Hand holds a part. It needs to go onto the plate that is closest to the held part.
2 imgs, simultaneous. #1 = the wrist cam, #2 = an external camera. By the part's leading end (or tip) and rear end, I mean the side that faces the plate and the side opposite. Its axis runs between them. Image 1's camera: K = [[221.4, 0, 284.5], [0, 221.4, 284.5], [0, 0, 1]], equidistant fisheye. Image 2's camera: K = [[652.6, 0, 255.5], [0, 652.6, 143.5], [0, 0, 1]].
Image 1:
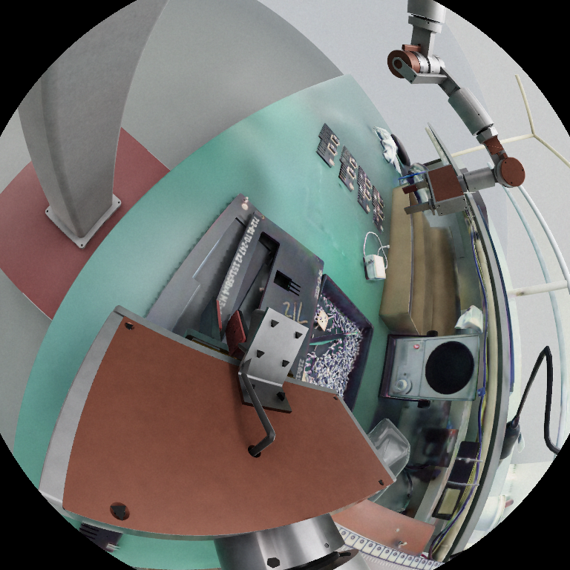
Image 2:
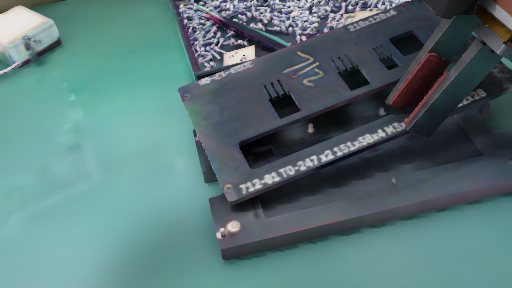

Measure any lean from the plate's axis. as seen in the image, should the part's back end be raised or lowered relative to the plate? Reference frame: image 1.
it should be lowered.
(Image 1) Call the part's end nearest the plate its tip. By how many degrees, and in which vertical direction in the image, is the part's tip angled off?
6.9° down
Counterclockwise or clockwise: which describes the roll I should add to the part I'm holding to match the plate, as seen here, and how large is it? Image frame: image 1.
Clockwise, 7.6°.
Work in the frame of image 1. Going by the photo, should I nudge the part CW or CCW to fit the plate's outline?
Nudge it 7.6° CW.
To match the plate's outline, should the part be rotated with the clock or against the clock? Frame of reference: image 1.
with
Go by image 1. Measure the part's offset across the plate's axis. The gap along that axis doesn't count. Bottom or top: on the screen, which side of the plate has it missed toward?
bottom
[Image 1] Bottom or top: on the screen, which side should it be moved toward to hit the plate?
top
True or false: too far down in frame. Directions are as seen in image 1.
True
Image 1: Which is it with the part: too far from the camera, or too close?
Too far from the camera, 29.0 mm.
